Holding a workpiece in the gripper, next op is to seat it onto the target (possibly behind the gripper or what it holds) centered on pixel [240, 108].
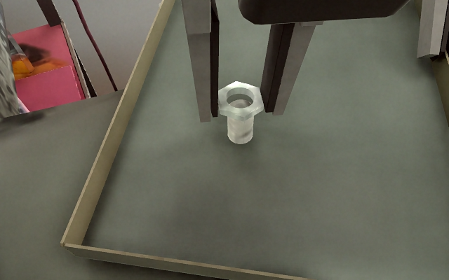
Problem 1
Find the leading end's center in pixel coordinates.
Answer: [239, 103]
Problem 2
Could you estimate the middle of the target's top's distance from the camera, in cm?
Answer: 13.8 cm
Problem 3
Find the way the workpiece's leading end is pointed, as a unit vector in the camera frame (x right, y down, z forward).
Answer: [-0.01, 0.60, 0.80]
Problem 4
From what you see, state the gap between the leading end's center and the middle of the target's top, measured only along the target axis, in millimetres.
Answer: 1.9
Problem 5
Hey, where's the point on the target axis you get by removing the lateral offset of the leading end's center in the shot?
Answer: [241, 105]
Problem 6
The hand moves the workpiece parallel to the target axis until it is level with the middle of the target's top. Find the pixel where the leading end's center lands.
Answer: [239, 106]
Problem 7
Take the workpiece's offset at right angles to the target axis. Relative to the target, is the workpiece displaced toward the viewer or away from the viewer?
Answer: Away from the viewer
